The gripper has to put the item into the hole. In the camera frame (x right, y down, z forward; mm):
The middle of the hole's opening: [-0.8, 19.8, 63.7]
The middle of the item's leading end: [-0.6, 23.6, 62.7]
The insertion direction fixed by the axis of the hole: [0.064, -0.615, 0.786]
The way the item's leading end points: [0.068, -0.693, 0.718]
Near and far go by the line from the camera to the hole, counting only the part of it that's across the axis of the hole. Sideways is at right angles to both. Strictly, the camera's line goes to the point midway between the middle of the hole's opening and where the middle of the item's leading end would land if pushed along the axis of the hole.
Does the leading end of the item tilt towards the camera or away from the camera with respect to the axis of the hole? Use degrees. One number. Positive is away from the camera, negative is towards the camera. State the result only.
-6

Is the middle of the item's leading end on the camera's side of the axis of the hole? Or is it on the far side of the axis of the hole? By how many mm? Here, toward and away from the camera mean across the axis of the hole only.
2.4 mm to the far side

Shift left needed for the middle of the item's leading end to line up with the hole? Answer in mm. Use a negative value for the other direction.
+0.6
